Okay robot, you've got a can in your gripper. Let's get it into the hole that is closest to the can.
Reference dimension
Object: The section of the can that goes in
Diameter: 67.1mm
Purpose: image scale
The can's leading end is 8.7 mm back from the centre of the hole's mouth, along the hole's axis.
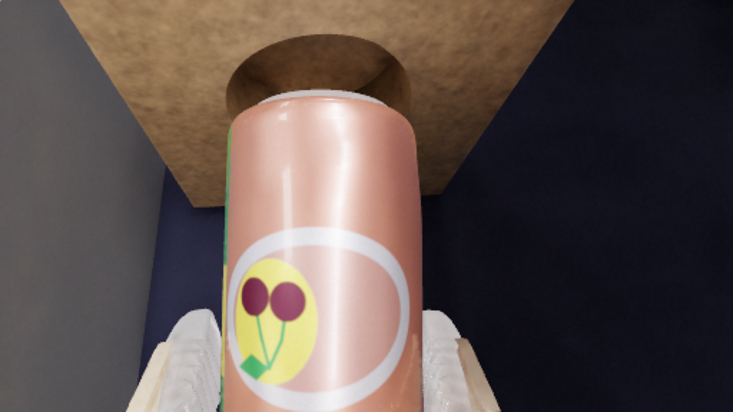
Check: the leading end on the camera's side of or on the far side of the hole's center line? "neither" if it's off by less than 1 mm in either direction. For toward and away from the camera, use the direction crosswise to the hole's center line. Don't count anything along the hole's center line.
camera's side
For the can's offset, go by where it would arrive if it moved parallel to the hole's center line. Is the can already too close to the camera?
Yes
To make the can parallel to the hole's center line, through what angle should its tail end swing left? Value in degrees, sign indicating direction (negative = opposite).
-5
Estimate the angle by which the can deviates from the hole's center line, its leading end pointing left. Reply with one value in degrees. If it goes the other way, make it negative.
-5
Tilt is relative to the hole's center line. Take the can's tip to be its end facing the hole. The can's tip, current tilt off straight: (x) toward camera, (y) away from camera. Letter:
x
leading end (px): [325, 119]
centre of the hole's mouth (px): [322, 108]
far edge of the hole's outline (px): [327, 157]
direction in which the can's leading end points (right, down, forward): [-0.01, -0.99, 0.13]
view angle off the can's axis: 70°
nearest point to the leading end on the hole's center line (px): [324, 126]
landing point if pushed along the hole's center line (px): [323, 100]
